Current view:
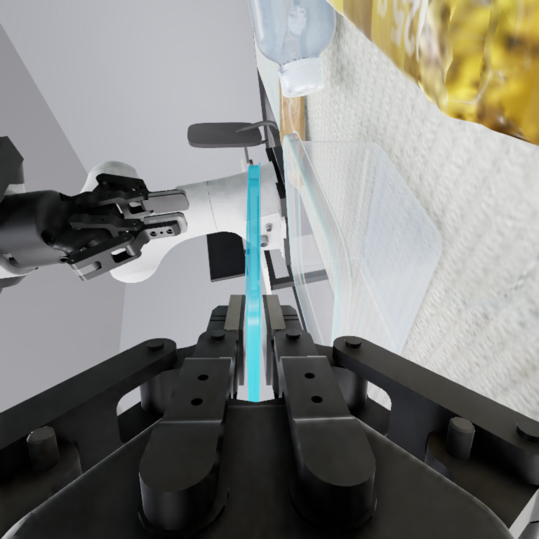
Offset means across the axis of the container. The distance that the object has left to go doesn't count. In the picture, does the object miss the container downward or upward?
It misses downward in the picture.

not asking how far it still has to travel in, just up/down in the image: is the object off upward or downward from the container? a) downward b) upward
a

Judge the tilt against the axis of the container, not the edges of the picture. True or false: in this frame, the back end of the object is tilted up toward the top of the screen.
True
